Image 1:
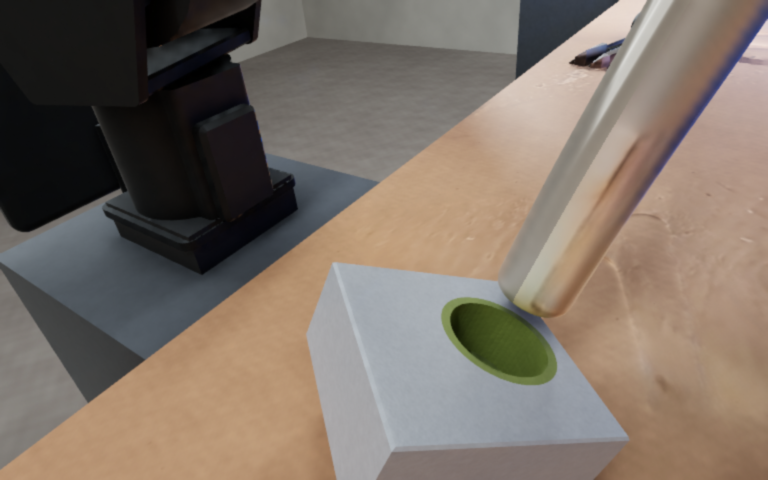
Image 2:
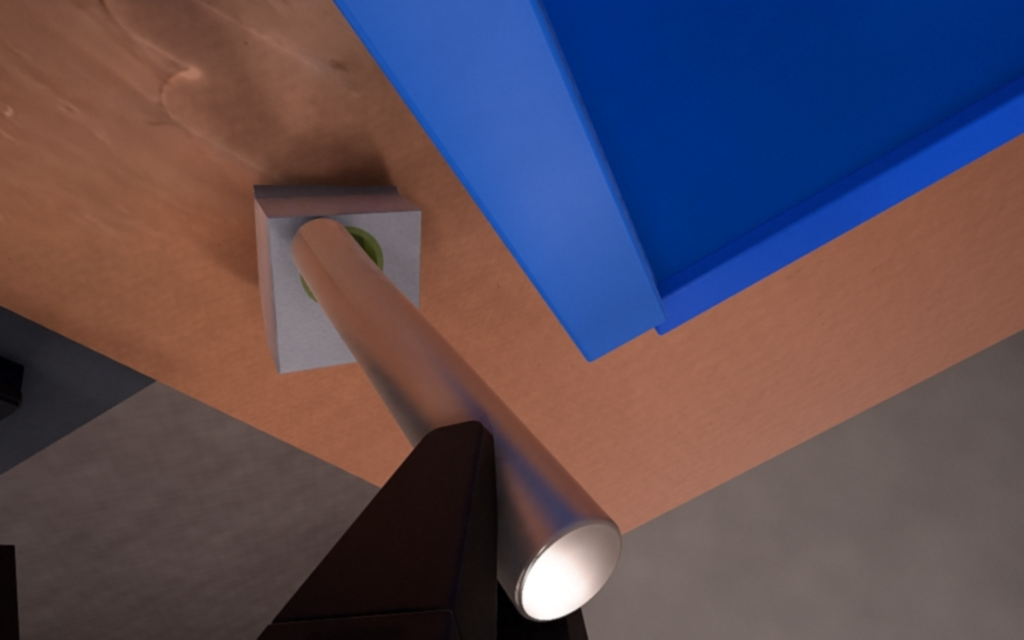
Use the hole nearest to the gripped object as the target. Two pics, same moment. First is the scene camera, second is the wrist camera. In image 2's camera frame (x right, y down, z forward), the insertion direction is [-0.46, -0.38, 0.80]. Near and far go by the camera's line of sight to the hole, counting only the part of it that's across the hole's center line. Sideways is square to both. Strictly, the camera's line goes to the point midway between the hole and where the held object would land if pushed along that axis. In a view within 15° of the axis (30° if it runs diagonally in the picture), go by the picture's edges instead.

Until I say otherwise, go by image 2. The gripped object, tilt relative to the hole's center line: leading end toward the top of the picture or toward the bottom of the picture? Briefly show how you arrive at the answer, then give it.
Leading end at (319, 245)
50 mm back along its center line: (370, 311)
If it were straight, that would be at (364, 304)
The difference has a component of 8.7 px toward the bottom of the picture
At about 3.67 px/mm, that's 8.7 / 3.67 = 2.4 mm
Its back end leans asin(2.4 / 50) = 3° that way, so its leading end points toward the top of the picture
=> Up
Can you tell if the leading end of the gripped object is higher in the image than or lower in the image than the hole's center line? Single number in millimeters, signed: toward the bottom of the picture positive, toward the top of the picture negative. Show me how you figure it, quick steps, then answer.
Leading end at (319, 245), hole at (343, 268)
Gap along the axis ≈ 6.6 mm
Pushed straight in, it lands at (315, 239)
Its miss has a component of 32.9 px toward the top of the picture
Scale that way ≈ 2.95 px/mm
Offset = 32.9 / 2.95 = 11.2 mm
=> -11.2
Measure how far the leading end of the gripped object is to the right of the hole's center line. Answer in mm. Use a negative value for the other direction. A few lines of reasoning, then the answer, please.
Leading end at (319, 245), hole at (343, 268)
Gap along the axis ≈ 6.6 mm
Pushed straight in, it lands at (315, 239)
Its miss has a component of 24.1 px to the left
Scale that way ≈ 3.14 px/mm
Offset = 24.1 / 3.14 = 7.7 mm
=> -7.7
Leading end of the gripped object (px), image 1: (530, 295)
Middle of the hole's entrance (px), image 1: (499, 337)
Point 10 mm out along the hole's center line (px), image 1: (519, 305)
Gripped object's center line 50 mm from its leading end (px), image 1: (647, 104)
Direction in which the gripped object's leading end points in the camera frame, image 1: [-0.30, 0.80, 0.53]
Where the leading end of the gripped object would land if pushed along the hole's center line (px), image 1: (517, 314)
